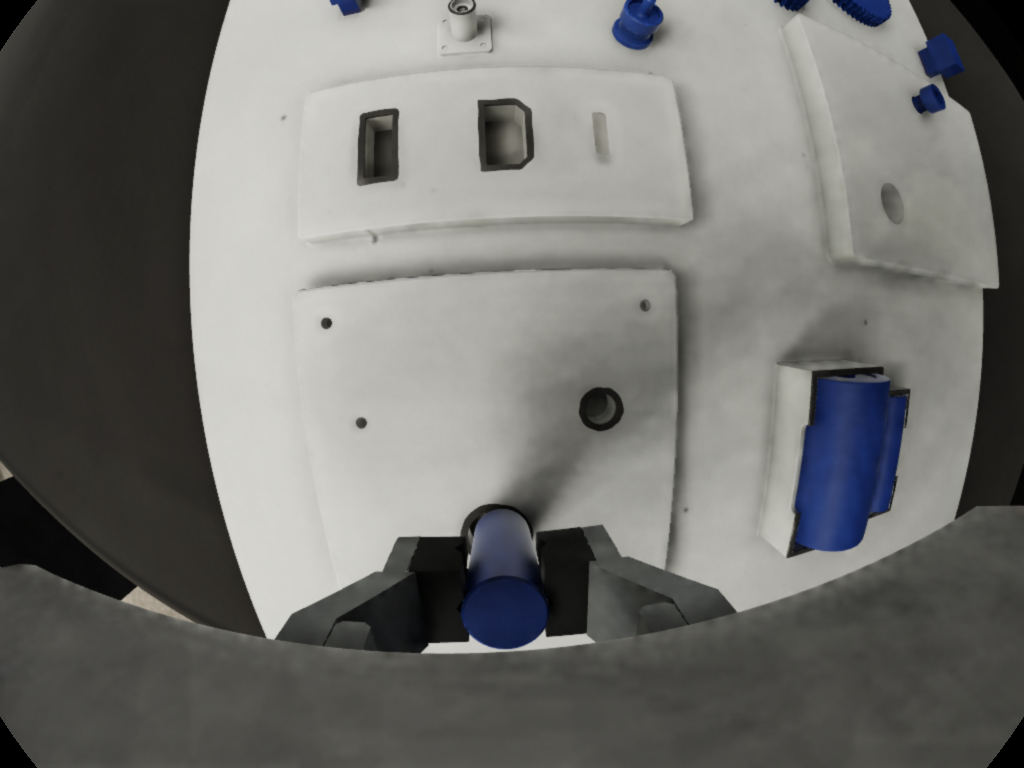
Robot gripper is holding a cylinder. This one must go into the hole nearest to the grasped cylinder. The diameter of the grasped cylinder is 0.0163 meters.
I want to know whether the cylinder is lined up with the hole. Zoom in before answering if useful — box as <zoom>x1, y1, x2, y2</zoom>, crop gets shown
<zoom>370, 430, 650, 710</zoom>
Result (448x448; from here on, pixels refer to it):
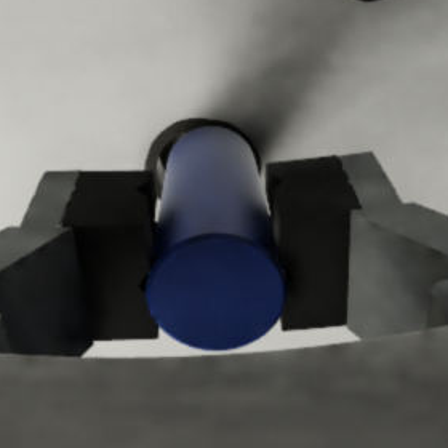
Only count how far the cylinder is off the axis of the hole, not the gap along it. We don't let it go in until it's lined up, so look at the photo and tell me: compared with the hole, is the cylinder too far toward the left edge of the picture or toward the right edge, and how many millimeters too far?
Toward the right edge, 1.5 mm
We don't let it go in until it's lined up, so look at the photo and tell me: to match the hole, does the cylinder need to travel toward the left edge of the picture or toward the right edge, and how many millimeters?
Toward the left edge, 1.5 mm
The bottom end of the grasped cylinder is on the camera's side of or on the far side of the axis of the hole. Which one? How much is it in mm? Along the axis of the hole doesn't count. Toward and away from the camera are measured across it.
camera's side, 2.3 mm
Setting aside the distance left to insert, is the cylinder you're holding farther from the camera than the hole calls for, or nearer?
Nearer
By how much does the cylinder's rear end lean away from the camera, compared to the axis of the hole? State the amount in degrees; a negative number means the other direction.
-11.1
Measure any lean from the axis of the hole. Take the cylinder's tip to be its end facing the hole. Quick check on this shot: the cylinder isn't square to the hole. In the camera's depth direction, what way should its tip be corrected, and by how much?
Toward the camera, 11.1°
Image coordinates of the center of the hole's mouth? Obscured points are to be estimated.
(203, 170)
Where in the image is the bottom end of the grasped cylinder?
(211, 167)
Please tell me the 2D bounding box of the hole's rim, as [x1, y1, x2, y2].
[157, 129, 250, 208]
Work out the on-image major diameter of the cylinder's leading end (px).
88 px
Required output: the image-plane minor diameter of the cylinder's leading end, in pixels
82 px
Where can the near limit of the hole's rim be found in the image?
(202, 128)
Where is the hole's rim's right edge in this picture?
(250, 169)
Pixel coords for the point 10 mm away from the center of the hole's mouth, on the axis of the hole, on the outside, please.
(203, 197)
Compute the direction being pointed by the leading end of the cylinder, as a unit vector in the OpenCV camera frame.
[-0.04, 0.04, 1.00]
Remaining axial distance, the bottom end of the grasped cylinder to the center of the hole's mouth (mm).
3.0 mm
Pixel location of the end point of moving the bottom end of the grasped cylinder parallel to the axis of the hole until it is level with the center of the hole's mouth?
(211, 159)
